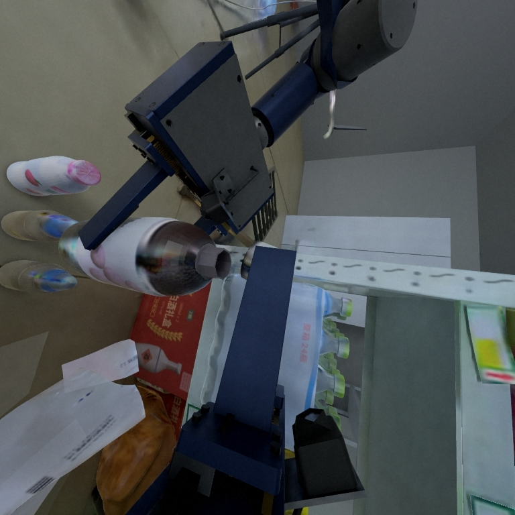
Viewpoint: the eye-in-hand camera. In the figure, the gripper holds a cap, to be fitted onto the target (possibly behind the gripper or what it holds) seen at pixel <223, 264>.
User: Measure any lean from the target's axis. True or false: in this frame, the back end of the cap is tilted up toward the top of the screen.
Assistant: False

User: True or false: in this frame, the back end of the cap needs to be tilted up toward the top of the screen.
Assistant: True

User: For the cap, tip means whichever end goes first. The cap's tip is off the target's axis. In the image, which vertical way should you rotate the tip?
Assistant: Down

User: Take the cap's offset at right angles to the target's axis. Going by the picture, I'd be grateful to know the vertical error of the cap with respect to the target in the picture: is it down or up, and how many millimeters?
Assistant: Up, 6 mm

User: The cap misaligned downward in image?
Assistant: No
